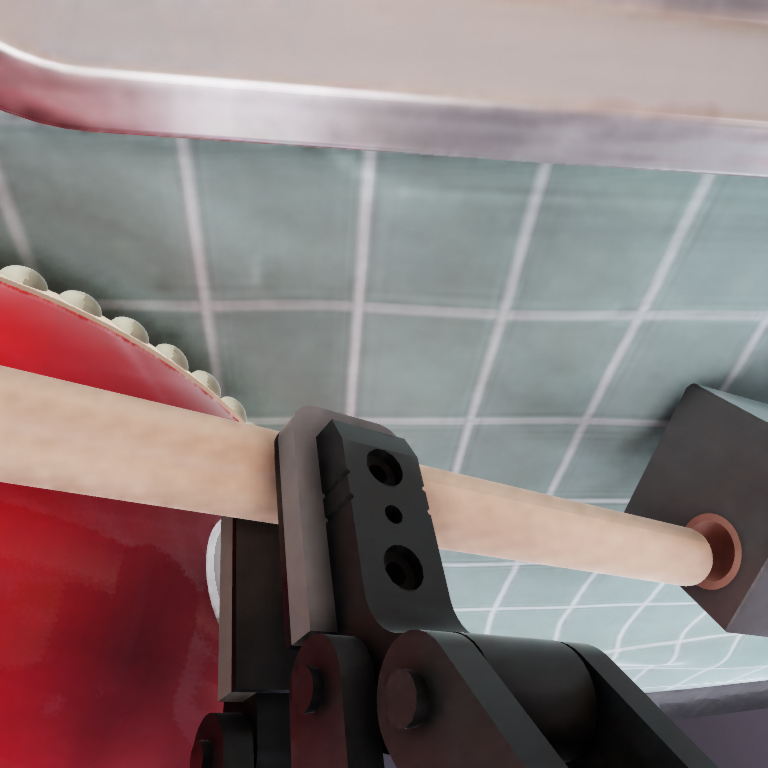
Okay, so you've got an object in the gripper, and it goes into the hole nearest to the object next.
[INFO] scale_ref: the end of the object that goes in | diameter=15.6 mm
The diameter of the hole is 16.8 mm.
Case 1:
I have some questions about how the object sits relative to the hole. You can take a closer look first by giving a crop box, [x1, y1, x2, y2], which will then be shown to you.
[468, 450, 768, 750]
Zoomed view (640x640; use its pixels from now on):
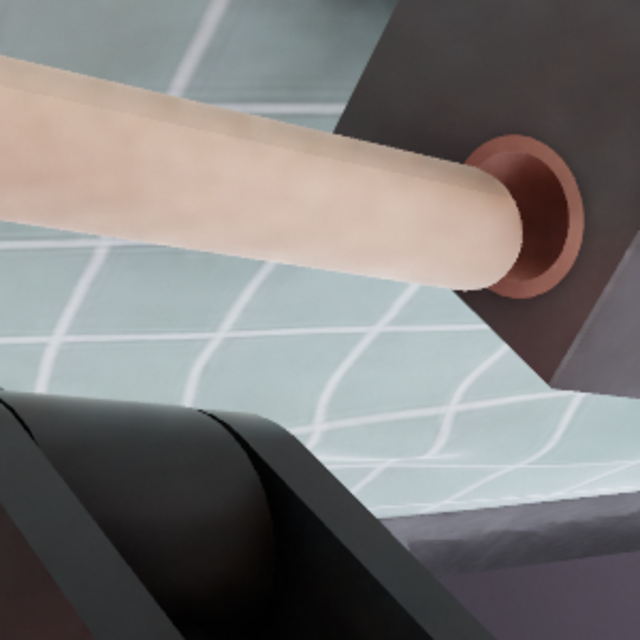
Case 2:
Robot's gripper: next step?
Tilt the object's tail end 12 degrees to the far side, pivoting on its leading end. Move the object 2.6 mm toward the top of the picture and 0.7 mm to the far side. Then slide it straight in.
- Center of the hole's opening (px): x=513, y=215
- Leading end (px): x=474, y=229
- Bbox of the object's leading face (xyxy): [422, 172, 529, 287]
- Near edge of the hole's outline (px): x=569, y=224
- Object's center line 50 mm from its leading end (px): x=214, y=178
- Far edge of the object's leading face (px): x=423, y=220
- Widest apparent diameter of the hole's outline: 131 px
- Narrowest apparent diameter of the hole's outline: 106 px
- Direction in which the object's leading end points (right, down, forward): [0.82, 0.25, 0.52]
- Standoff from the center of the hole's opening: 7.3 mm
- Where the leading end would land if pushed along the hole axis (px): x=516, y=236
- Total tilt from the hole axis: 12 degrees
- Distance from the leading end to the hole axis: 2.7 mm
